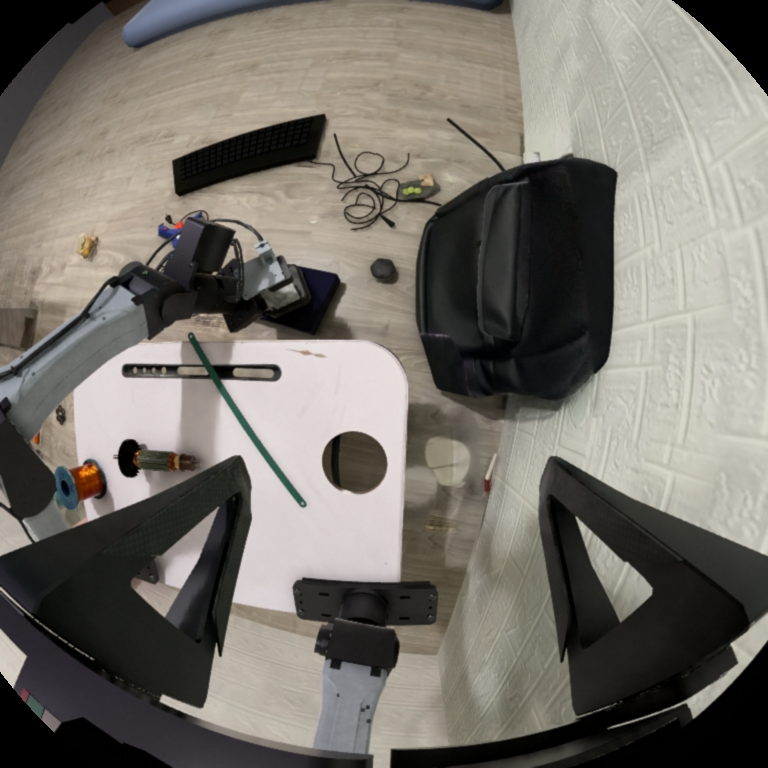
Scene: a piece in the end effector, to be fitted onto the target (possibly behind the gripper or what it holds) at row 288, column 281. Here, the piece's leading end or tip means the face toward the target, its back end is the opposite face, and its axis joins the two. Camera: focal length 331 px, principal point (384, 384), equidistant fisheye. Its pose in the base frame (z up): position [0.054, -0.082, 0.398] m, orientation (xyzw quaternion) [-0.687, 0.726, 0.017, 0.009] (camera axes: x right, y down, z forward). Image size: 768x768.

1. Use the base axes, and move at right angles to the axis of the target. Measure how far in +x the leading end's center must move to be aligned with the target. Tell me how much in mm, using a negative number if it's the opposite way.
26.6
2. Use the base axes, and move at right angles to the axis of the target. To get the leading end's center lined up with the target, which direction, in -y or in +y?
-y
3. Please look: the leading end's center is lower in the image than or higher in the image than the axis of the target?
lower
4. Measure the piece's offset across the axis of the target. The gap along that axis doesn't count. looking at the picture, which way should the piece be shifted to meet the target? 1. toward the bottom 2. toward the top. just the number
2
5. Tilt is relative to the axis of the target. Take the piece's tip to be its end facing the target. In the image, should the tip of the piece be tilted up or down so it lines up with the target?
up
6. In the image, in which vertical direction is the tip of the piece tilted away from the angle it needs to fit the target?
Down
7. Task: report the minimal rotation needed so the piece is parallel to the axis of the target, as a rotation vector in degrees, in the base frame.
[-18, -6, 0]
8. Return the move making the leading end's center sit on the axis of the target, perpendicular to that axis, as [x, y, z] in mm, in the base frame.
[26.6, -12.1, 0.0]
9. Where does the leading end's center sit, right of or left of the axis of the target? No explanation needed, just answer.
left
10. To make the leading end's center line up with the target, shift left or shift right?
right
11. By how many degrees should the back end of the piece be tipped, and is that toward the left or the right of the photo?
18°, toward the left.
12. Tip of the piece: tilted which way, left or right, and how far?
18° to the left
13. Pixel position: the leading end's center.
(269, 298)
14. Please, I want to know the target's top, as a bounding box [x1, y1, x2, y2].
[257, 261, 308, 315]
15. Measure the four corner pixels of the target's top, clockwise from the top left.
(257, 279), (295, 261), (308, 298), (268, 315)
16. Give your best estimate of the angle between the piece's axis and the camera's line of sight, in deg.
21
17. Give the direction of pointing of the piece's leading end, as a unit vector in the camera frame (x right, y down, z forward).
[-0.27, 0.11, 0.96]
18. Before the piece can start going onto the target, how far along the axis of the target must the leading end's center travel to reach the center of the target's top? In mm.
Can't tell exactly at this size: probably 1 to 66 mm. A closer look would help.
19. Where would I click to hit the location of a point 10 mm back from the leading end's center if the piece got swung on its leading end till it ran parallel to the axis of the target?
(267, 297)
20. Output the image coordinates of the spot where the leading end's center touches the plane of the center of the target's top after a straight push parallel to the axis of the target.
(275, 302)
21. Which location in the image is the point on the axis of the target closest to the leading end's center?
(275, 283)
